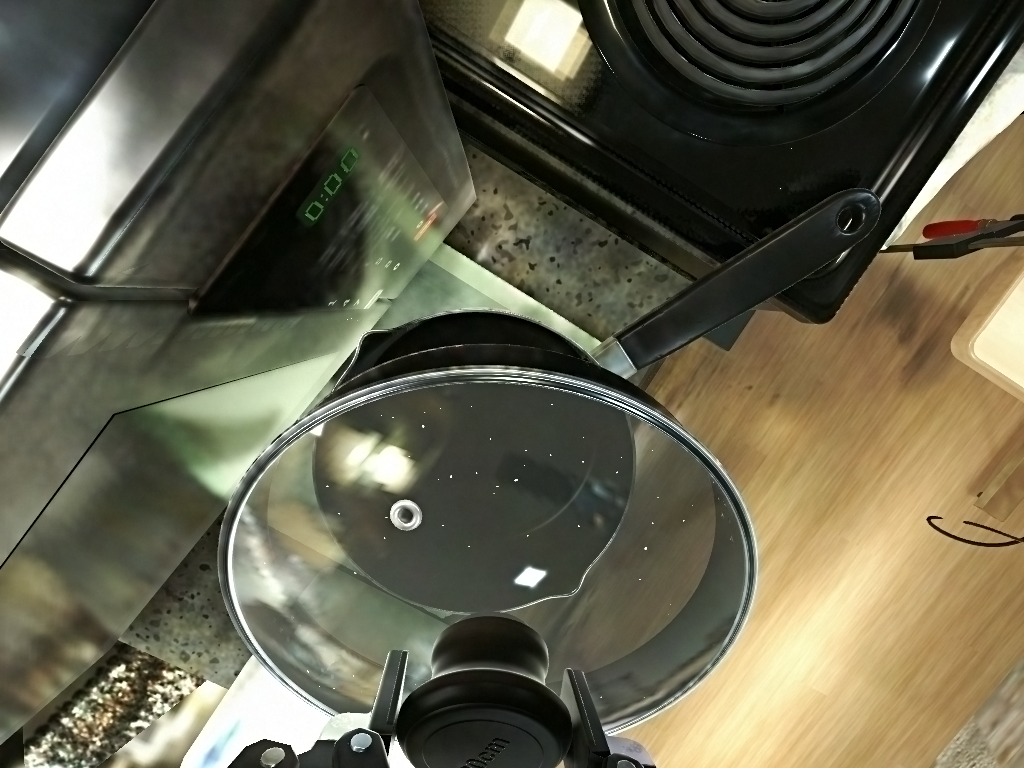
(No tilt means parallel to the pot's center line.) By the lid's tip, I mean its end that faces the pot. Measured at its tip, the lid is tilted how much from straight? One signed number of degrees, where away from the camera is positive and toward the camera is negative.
-15.7°
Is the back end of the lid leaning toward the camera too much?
No
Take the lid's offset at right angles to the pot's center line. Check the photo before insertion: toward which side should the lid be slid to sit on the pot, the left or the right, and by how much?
The left, 12 mm
